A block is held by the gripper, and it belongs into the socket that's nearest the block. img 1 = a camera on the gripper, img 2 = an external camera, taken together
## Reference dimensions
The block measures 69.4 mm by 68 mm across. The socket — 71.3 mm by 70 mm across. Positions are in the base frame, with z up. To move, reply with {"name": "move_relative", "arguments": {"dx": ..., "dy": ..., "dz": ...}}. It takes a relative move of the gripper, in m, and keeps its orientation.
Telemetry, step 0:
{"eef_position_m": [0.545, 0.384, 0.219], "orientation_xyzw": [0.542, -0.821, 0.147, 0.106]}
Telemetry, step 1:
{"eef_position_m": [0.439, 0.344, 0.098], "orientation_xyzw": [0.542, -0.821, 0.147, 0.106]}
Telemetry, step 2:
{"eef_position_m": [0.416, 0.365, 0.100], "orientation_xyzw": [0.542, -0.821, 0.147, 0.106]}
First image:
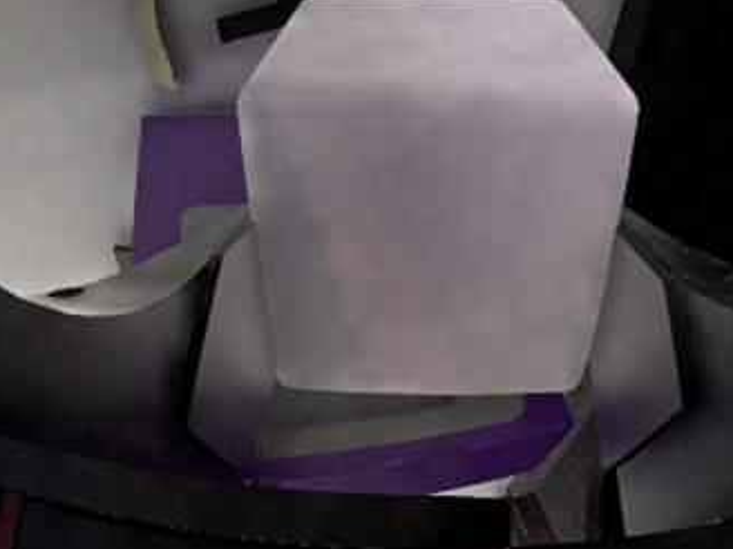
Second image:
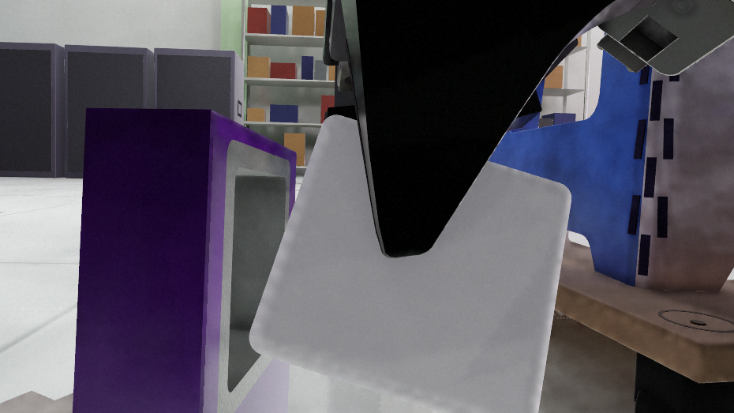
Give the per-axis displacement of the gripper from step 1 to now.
[-0.023, 0.021, 0.002]
